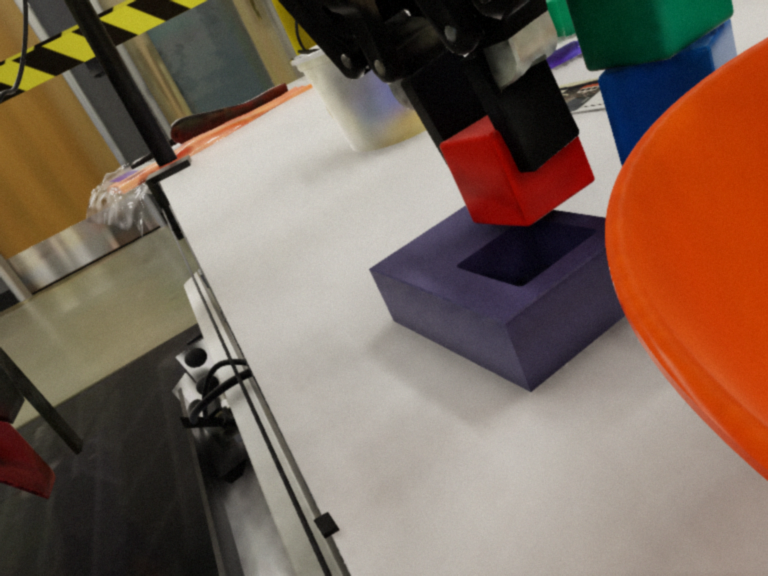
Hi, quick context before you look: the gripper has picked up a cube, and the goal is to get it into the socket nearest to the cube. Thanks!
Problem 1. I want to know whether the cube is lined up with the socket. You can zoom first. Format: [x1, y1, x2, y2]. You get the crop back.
[440, 60, 690, 310]
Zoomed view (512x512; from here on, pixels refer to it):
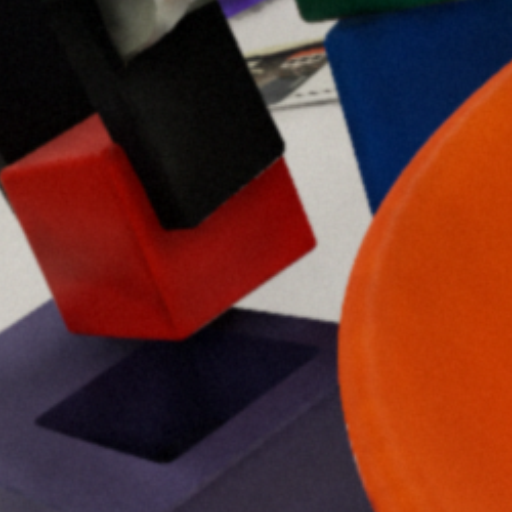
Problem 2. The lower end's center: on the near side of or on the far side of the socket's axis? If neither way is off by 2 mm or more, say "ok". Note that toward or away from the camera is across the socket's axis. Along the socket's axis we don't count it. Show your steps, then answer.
Lower end at (189, 294), socket at (171, 387)
Gap along the axis ≈ 4.3 mm
Pushed straight in, it lands at (197, 317)
Its miss has a component of 57.4 px to the far side
Scale that way ≈ 2.79 px/mm
Offset = 57.4 / 2.79 = 20.6 mm
Answer: Far side
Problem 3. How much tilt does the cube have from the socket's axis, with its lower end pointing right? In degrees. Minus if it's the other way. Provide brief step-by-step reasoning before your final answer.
Lower end at (189, 294)
10 mm back along its center line: (165, 237)
If it were straight, that would be at (170, 237)
The difference has a component of 4.2 px left
At about 6.71 px/mm, that's 4.2 / 6.71 = 0.6 mm
Its top leans asin(0.6 / 10) = 3° that way, so its lower end points right
Answer: 3
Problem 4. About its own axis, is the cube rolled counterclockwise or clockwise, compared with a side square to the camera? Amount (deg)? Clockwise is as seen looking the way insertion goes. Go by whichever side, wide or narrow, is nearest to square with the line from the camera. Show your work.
Across its lower end, its midline runs from (120, 341) to (255, 248)
Square to the camera, that would run from (101, 331) to (280, 255)
So it's rolled about 34° counterclockwise
Answer: 34° counterclockwise
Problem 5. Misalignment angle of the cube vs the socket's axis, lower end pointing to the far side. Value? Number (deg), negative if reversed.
-5
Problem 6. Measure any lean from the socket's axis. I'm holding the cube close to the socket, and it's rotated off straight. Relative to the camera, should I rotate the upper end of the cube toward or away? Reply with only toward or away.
toward
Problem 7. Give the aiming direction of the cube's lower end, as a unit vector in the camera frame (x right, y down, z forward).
[0.44, 0.84, 0.33]
